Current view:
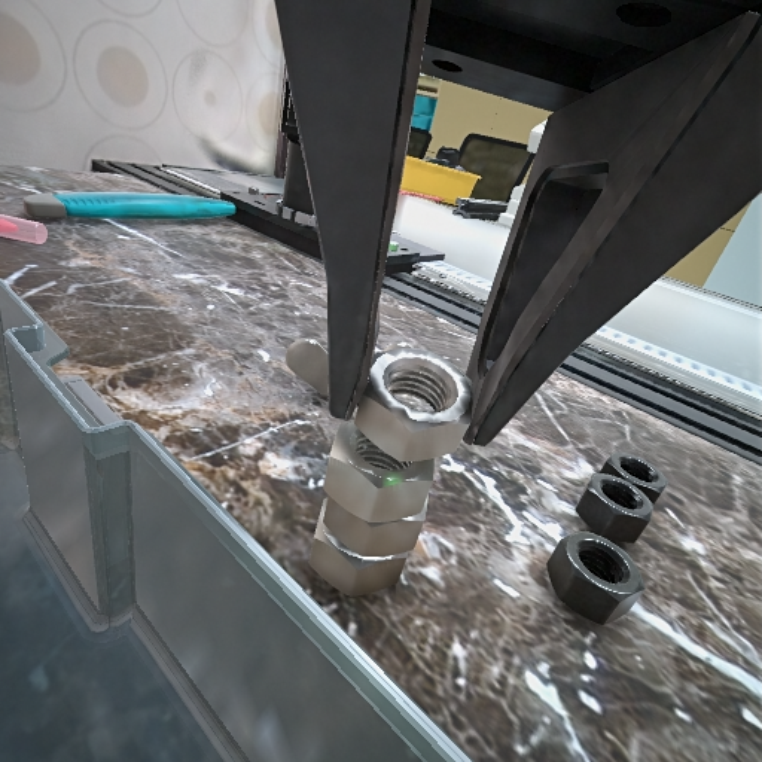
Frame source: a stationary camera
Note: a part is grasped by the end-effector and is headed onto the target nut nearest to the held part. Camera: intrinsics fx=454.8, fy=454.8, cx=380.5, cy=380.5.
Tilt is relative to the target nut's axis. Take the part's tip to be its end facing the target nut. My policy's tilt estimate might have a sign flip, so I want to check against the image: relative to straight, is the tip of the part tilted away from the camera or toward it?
The tip is tilted away from the camera.
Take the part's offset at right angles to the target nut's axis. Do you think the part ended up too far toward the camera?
No
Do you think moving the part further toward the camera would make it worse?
No
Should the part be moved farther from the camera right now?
No
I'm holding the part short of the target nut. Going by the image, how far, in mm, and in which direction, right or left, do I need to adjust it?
3.1 mm, left
